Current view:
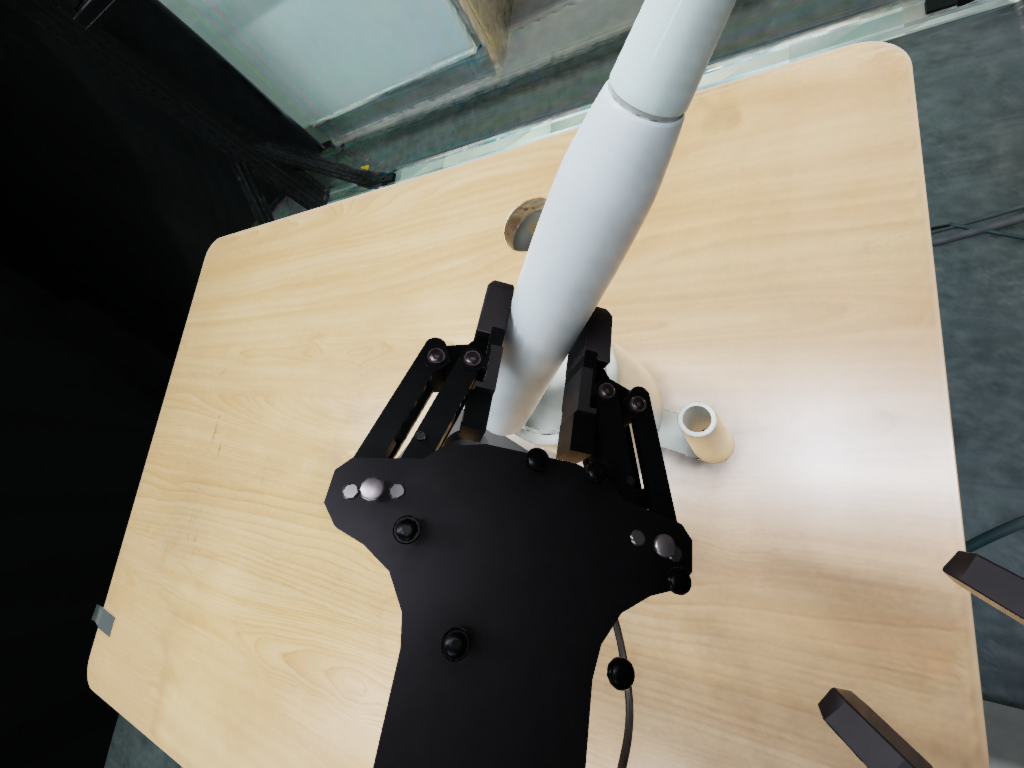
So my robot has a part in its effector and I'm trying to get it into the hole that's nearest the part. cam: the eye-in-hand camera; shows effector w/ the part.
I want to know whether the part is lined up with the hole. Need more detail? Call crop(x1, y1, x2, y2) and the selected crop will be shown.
crop(390, 290, 650, 550)
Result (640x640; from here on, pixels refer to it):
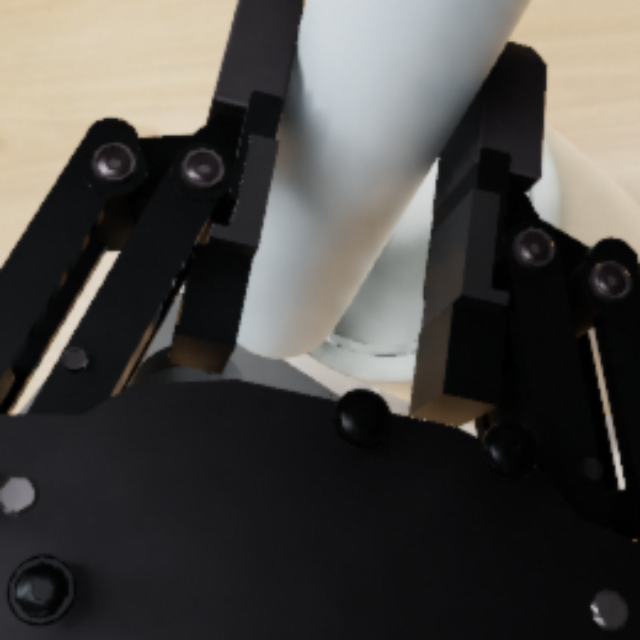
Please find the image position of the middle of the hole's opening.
(189,400)
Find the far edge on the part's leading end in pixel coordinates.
(295,251)
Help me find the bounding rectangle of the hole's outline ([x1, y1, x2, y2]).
[128, 343, 249, 460]
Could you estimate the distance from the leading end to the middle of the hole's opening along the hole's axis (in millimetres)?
66 mm
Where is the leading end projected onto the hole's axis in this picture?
(226,294)
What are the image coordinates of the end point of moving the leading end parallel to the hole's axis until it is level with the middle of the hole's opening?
(228,406)
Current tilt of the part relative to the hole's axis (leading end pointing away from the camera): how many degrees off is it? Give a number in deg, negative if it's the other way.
0
